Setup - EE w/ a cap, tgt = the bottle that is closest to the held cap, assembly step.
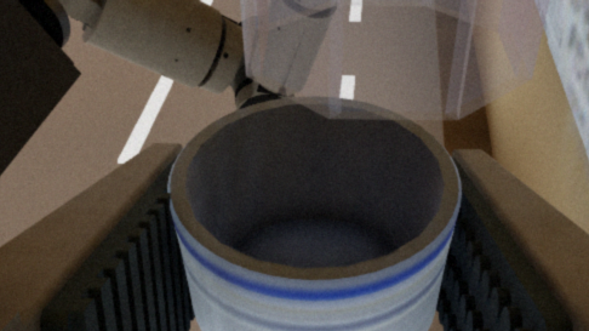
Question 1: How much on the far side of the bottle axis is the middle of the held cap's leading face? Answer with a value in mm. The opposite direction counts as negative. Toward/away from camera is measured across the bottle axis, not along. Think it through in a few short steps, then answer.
Leading end at [315, 176], bottle at [387, 52]
Gap along the axis ≈ 15.1 mm
Pushed straight on, it lands at [314, 44]
Its miss has a component of 6.7 px away from the camera
Scale that way ≈ 4.34 px/mm
Offset = 6.7 / 4.34 = 1.5 mm
So: 1.5
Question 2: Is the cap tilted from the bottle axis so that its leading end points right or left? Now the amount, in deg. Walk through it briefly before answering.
Leading end at [315, 176]
20 mm back along its center line: [314, 294]
If it were straight, that would be at [315, 303]
The difference has a component of 1.5 px left
At about 7.26 px/mm, that's 1.5 / 7.26 = 0.2 mm
Its back end leans asin(0.2 / 20) = 1° that way, so its leading end points right
So: right, 1°
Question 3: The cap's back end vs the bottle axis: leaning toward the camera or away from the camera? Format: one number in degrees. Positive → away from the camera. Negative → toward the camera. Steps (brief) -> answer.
Leading end at [315, 176]
20 mm back along its center line: [314, 294]
If it were straight, that would be at [315, 303]
The difference has a component of 8.7 px away from the camera
At about 4.93 px/mm, that's 8.7 / 4.93 = 1.8 mm
Its back end leans asin(1.8 / 20) = 5° that way, so its leading end points toward the camera
So: 5
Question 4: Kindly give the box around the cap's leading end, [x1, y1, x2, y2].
[167, 94, 461, 282]
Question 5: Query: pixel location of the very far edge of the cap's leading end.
[321, 94]
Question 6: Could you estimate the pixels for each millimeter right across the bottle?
10.2
